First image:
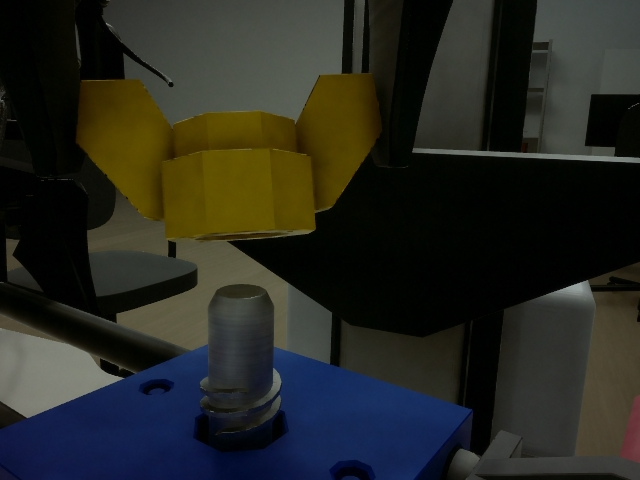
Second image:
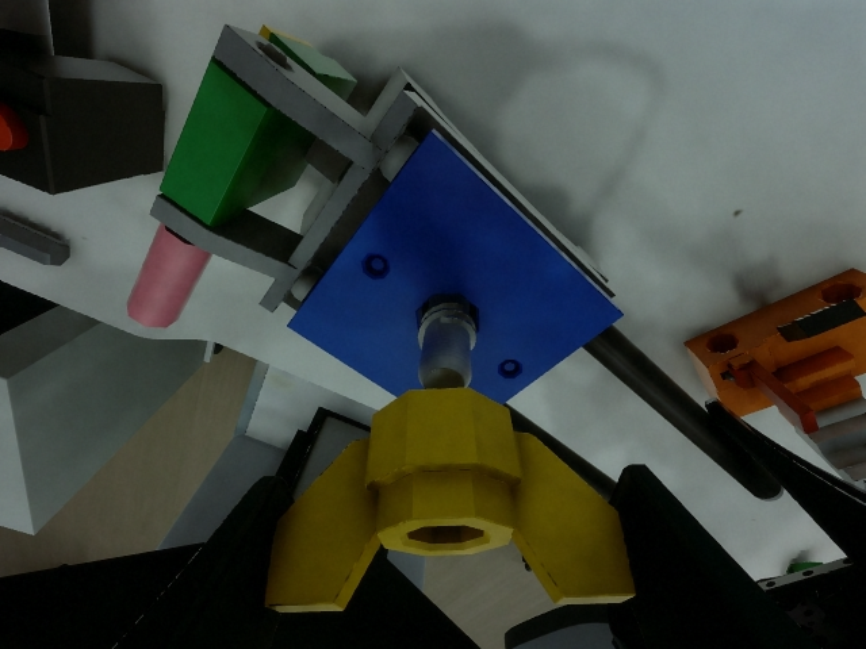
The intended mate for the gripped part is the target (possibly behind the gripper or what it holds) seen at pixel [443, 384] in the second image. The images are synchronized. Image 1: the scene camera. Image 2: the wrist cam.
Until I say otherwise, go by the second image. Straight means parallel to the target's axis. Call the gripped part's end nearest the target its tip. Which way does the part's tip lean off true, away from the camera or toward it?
Toward
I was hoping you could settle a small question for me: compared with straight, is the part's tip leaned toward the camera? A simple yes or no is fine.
Yes
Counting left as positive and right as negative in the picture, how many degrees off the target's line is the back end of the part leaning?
-5°
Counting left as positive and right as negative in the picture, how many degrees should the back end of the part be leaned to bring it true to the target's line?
5°
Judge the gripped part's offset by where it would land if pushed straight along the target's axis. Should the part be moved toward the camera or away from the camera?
toward the camera
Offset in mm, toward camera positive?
-2.9 mm
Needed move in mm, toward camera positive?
2.9 mm
